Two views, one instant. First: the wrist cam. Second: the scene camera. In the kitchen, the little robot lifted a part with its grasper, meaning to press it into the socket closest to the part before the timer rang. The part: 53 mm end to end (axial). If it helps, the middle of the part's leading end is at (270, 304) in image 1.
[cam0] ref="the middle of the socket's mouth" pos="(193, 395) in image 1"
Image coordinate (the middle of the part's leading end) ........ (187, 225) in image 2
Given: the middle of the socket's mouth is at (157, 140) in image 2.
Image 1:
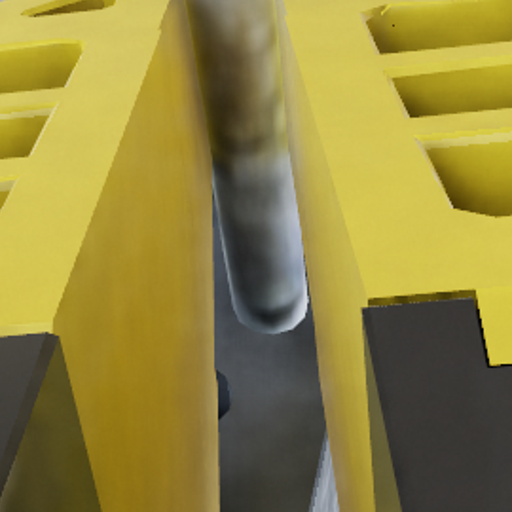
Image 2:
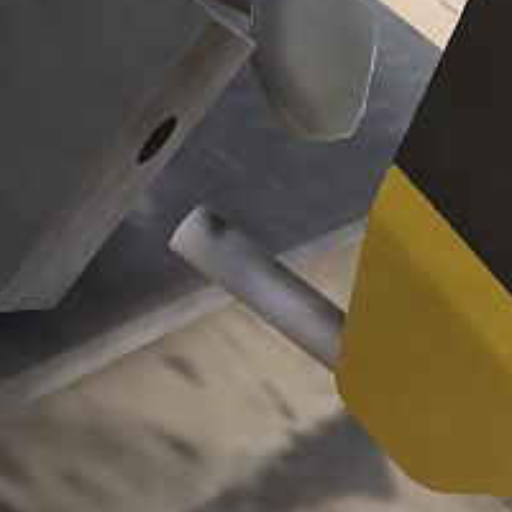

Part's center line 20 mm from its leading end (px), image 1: (250, 153)
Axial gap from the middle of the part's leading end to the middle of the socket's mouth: 9 mm
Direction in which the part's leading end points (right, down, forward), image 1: [0.12, 0.59, 0.80]
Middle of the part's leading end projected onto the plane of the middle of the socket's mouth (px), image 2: (114, 168)
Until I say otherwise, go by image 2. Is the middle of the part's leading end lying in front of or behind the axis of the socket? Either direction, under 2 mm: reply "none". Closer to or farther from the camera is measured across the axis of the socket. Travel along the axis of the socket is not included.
In front
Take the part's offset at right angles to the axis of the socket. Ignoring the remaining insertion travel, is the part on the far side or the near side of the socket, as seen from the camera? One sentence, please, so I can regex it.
It is on the near side.
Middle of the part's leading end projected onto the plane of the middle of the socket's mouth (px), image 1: (276, 363)
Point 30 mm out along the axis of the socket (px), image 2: (380, 315)
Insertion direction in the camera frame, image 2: [-0.79, -0.62, -0.02]
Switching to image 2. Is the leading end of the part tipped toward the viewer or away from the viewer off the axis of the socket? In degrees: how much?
Toward, 1°
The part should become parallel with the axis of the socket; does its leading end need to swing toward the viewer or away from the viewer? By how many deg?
Away, 1°
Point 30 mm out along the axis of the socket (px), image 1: (153, 183)
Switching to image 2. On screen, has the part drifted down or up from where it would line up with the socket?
Down
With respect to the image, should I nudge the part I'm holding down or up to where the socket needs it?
up
